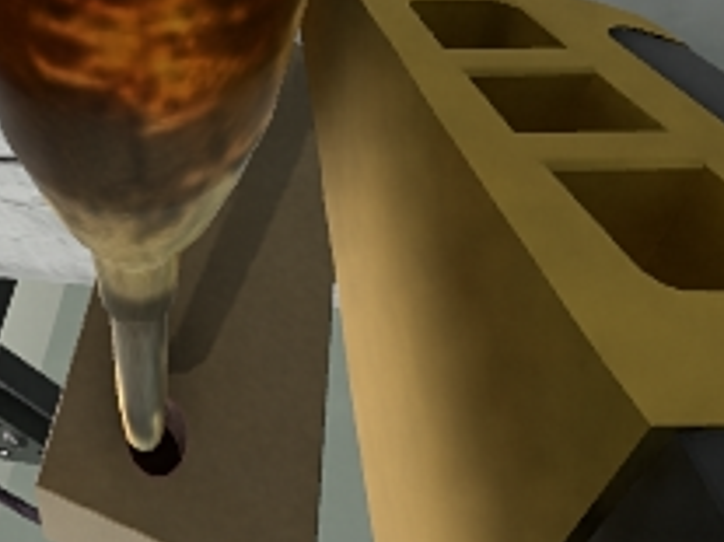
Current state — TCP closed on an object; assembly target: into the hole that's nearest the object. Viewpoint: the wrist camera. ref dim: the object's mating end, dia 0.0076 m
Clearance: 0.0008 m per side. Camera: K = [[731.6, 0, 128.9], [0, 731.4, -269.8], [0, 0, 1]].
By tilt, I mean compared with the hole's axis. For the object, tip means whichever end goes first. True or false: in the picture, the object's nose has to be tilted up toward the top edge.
True

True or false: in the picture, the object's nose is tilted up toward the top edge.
False

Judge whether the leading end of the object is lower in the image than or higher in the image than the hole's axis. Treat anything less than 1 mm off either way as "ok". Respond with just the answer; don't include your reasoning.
ok

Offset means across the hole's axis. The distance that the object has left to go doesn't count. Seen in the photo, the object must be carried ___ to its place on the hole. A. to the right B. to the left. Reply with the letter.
A

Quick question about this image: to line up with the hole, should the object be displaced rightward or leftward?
It should be displaced rightward.

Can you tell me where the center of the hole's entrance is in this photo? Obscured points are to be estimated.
[156, 434]

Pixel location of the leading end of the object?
[144, 431]

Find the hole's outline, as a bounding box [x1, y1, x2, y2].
[127, 395, 186, 476]

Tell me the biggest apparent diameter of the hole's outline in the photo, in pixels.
81 px

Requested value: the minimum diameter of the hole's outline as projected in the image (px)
60 px

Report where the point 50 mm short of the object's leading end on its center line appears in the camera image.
[127, 166]

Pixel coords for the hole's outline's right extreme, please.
[186, 434]

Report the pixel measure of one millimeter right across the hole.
6.5

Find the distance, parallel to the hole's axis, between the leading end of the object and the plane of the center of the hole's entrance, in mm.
Hard to tell from nearly end-on: roughly 0 to 16 mm. A look from the side would help.

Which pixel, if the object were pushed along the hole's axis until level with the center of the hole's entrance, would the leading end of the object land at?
[143, 437]

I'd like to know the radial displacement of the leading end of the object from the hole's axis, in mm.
2.0 mm
